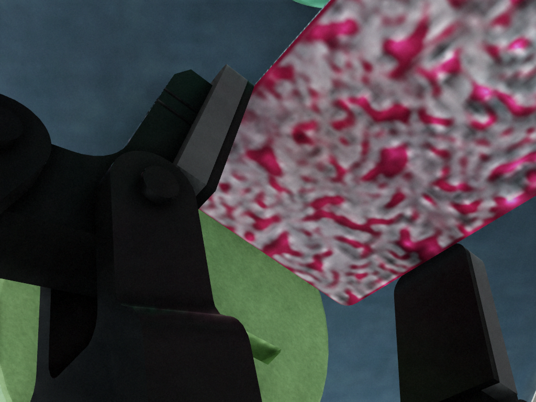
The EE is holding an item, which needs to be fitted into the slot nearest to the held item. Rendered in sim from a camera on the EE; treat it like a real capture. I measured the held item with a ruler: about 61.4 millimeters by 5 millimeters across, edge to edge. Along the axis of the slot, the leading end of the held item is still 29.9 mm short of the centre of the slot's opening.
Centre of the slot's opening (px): (187, 312)
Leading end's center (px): (264, 251)
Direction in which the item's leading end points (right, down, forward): [-0.61, 0.55, 0.57]
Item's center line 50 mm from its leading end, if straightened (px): (394, 146)
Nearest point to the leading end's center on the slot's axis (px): (232, 275)
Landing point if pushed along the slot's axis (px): (217, 289)
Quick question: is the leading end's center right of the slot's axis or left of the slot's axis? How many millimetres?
Right, 8.9 mm
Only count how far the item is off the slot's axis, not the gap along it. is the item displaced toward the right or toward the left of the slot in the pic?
toward the right
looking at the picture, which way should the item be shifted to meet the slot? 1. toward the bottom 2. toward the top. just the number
1
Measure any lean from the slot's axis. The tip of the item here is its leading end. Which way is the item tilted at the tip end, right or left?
Left
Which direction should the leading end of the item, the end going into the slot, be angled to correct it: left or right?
right
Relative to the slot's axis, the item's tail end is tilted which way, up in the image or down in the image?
Up
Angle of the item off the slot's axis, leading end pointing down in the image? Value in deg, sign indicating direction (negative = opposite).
10
